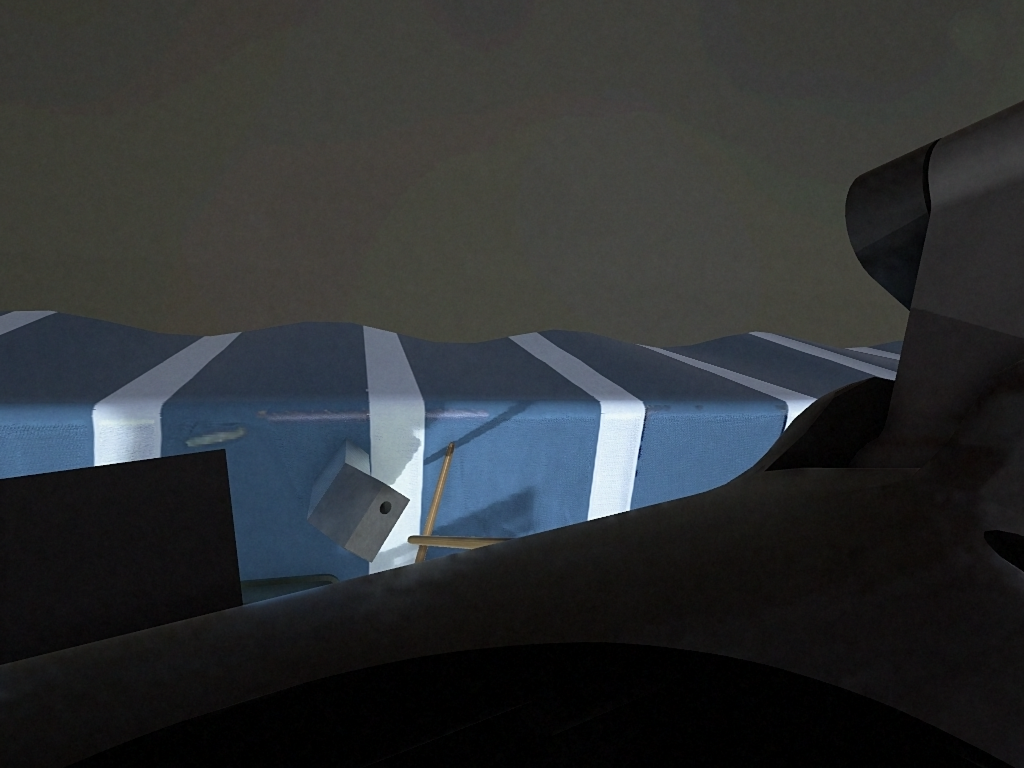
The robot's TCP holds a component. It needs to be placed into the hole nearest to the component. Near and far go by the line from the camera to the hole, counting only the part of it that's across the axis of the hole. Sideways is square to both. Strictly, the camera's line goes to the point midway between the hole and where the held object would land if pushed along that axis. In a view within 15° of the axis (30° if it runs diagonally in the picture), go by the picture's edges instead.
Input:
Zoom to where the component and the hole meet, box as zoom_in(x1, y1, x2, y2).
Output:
zoom_in(370, 490, 470, 590)
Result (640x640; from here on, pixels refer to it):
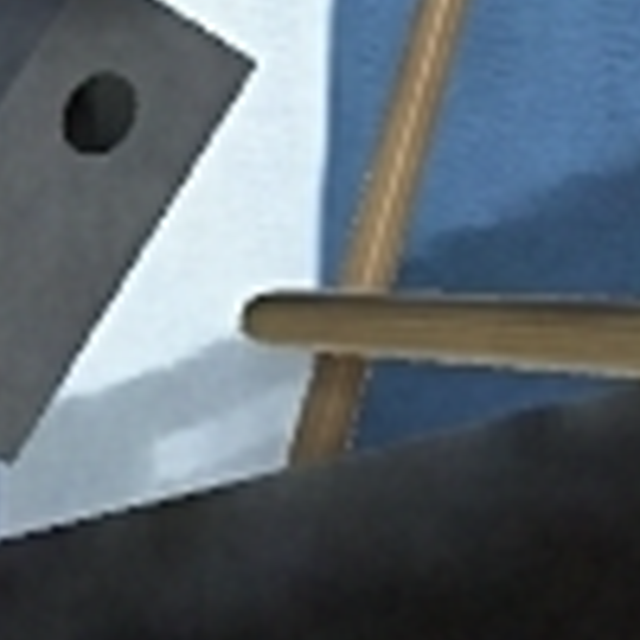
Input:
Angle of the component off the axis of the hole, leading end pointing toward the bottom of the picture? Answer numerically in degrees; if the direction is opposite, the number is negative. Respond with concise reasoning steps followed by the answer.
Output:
Leading end at (252, 317)
30 mm back along its center line: (531, 332)
If it were straight, that would be at (510, 478)
The difference has a component of 135.2 px toward the top of the picture
At about 16.71 px/mm, that's 135.2 / 16.71 = 8.1 mm
Its back end leans asin(8.1 / 30) = 16° that way, so its leading end points toward the bottom of the picture
Answer: 16
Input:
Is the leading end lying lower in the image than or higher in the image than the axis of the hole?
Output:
Lower
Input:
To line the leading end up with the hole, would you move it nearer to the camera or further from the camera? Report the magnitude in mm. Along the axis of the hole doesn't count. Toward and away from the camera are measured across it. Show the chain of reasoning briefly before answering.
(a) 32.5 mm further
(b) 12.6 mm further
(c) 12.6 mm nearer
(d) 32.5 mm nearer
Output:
Leading end at (252, 317), hole at (99, 113)
Gap along the axis ≈ 10.2 mm
Pushed straight in, it lands at (174, 268)
Its miss has a component of 145.6 px further from the camera
Scale that way ≈ 11.57 px/mm
Offset = 145.6 / 11.57 = 12.6 mm
Answer: c
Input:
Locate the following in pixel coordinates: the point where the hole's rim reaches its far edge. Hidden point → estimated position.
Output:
(129, 132)
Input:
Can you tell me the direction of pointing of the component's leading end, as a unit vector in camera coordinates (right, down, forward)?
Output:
[-0.70, 0.15, 0.70]
